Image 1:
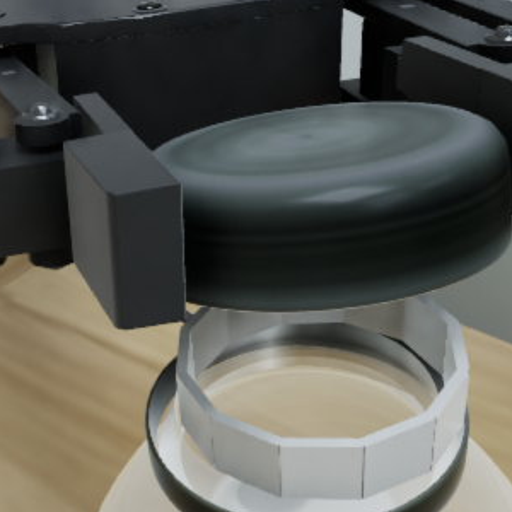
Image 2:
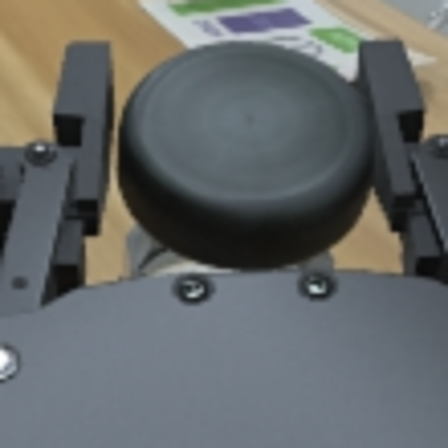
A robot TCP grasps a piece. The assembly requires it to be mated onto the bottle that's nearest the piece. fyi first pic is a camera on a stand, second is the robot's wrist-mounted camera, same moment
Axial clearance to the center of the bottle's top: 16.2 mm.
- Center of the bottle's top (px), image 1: (315, 348)
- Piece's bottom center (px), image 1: (313, 246)
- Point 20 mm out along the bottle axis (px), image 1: (314, 216)
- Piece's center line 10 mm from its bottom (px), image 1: (307, 162)
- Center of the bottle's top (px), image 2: (230, 251)
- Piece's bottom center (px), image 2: (244, 171)
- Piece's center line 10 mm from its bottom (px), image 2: (248, 131)
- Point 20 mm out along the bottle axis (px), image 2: (244, 153)
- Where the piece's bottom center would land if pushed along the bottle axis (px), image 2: (232, 249)
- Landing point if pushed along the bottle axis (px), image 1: (314, 351)
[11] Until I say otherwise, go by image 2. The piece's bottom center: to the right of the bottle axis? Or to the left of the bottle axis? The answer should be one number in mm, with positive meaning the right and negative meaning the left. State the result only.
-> 0.3
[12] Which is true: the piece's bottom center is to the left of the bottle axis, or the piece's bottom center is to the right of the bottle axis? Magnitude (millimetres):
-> 0.3 mm right
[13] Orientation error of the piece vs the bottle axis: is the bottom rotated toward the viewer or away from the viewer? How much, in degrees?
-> 16.8° away
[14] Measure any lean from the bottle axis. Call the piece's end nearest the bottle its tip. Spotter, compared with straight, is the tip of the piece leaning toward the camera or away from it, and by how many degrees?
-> Away from the camera, 16.8°
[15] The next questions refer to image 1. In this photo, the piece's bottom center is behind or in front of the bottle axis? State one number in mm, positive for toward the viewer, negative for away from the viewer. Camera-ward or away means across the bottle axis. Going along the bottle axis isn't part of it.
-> 0.6
